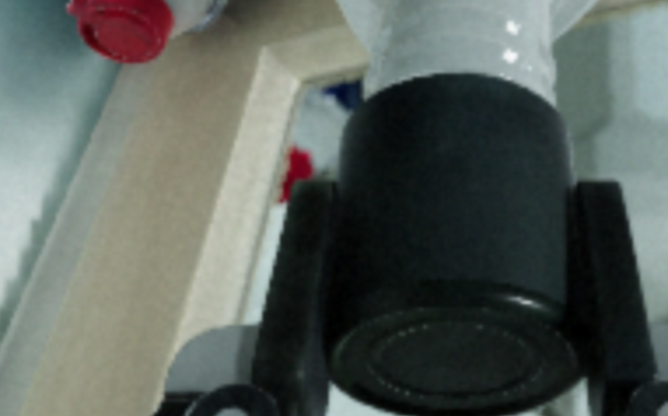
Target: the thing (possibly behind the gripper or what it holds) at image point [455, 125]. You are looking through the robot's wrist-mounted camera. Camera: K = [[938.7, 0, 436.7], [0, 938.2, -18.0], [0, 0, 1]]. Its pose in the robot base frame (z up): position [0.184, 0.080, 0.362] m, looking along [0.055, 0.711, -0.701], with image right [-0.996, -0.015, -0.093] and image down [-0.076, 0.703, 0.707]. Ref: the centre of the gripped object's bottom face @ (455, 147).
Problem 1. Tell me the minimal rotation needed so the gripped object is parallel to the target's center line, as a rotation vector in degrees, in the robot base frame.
[-3, 4, 0]

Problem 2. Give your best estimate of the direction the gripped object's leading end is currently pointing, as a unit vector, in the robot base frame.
[0.07, 0.05, -1.00]

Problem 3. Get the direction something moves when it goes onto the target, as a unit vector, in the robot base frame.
[0.00, 0.00, -1.00]

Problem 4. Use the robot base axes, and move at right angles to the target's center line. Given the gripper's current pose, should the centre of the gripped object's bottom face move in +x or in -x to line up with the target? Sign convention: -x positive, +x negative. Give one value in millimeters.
0

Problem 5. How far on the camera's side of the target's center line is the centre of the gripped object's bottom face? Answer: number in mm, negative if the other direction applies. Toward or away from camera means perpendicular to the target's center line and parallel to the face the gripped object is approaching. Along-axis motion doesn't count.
1

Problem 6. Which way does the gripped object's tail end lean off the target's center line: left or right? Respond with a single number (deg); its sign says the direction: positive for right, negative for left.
4.2

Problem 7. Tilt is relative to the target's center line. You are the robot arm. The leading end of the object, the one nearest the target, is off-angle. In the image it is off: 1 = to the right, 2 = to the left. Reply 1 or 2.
2

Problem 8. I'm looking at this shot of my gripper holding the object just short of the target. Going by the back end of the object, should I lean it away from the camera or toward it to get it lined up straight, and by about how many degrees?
Away from the camera, 3.1°

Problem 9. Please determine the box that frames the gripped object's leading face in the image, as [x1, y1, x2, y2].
[341, 70, 570, 212]

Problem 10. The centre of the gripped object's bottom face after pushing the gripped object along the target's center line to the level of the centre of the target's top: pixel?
(457, 123)
